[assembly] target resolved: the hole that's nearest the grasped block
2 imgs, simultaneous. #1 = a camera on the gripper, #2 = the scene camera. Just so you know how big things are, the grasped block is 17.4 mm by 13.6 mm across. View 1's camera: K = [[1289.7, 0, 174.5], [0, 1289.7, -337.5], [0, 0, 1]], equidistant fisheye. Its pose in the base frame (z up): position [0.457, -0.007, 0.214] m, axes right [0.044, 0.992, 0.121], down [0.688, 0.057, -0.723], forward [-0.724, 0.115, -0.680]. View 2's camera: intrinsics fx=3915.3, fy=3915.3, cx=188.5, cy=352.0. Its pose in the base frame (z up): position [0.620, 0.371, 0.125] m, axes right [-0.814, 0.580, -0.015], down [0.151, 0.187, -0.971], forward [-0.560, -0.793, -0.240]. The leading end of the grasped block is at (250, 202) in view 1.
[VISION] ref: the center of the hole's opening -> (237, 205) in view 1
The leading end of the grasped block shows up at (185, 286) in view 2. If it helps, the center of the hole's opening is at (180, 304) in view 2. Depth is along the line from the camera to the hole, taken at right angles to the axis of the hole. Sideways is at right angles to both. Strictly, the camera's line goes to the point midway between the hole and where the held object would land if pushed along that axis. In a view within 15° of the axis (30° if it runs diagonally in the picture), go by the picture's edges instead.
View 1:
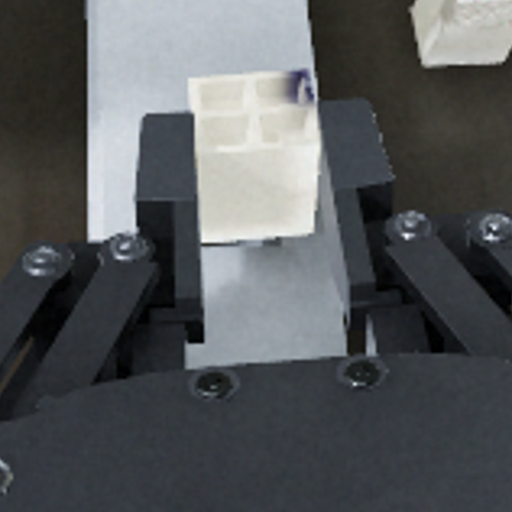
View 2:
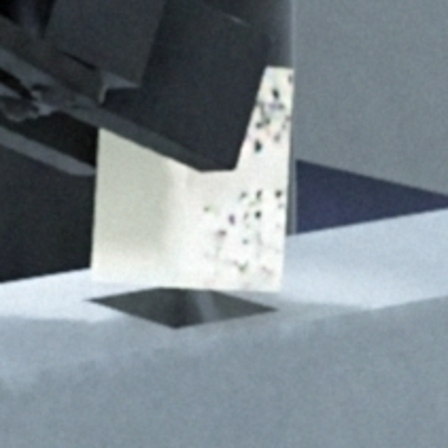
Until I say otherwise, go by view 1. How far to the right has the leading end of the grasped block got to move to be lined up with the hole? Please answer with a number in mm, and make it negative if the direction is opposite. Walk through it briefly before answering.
Leading end at (250, 202), hole at (237, 205)
Gap along the axis ≈ 2.5 mm
Pushed straight in, it lands at (248, 208)
Its miss has a component of 10.5 px to the right
Scale that way ≈ 6.4 px/mm
Offset = 10.5 / 6.4 = 1.6 mm
=> -1.6

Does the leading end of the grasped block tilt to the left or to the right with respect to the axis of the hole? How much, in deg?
11° right

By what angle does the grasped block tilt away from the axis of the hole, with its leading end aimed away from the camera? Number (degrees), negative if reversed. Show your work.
Leading end at (250, 202)
20 mm back along its center line: (253, 127)
If it were straight, that would be at (274, 148)
The difference has a component of 13.1 px further from the camera
At about 6.16 px/mm, that's 13.1 / 6.16 = 2.1 mm
Its rear end leans asin(2.1 / 20) = 6° that way, so its leading end points nearer to the camera
=> -6
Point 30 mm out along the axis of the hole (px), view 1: (273, 122)
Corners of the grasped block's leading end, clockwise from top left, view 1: (190, 171), (300, 161), (312, 233), (197, 243)
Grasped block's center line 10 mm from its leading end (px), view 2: (190, 194)
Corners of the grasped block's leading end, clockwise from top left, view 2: (88, 280), (187, 285), (283, 291), (183, 287)
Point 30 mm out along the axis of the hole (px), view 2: (176, 33)
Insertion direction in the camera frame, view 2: [0.01, 0.97, 0.24]
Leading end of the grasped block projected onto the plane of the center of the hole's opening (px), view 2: (186, 308)

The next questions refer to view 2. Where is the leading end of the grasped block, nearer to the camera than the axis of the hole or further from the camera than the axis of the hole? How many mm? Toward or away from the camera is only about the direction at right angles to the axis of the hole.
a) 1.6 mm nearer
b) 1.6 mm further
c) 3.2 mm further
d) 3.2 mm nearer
a

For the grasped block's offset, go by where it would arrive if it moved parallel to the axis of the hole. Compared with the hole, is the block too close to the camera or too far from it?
Too close
